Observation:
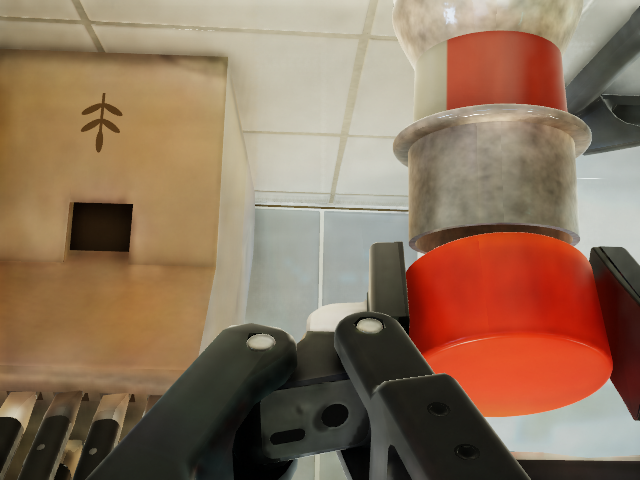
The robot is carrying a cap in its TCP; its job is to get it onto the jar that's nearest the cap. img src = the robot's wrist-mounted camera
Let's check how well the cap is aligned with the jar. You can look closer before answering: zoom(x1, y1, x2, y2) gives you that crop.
zoom(330, 160, 630, 460)
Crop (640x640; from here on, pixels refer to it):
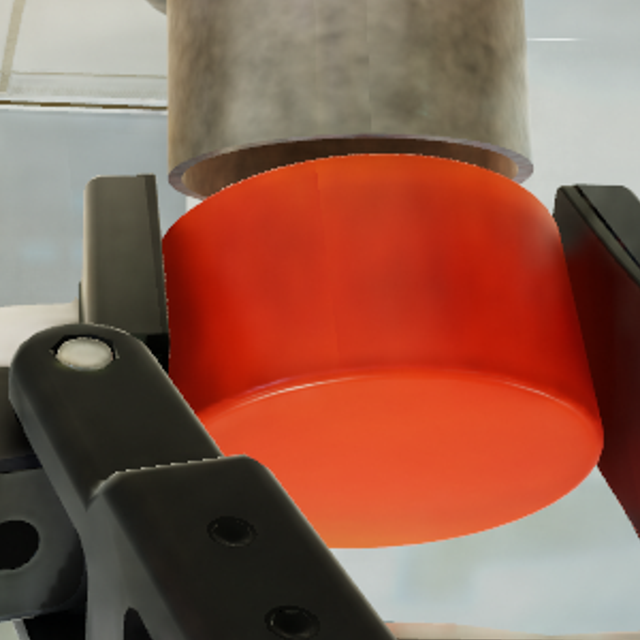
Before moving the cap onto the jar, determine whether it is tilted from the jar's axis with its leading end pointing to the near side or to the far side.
Far side
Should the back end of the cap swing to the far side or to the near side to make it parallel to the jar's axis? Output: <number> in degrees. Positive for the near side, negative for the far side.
-21
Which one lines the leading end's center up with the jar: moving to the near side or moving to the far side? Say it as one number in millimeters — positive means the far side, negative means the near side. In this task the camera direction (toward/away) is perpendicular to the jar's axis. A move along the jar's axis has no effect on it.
-3.0
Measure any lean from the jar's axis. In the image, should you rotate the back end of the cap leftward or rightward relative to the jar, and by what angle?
Leftward, 5°
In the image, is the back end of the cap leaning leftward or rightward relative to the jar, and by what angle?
Rightward, 5°
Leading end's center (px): (349, 266)
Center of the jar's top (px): (346, 178)
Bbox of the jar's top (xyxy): [167, 133, 532, 213]
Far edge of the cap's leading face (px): (358, 358)
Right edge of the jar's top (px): (534, 172)
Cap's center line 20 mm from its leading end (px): (371, 439)
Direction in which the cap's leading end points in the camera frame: [0.02, -0.82, 0.57]
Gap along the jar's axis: 9.0 mm
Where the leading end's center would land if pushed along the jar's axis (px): (347, 184)
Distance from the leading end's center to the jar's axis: 3.0 mm
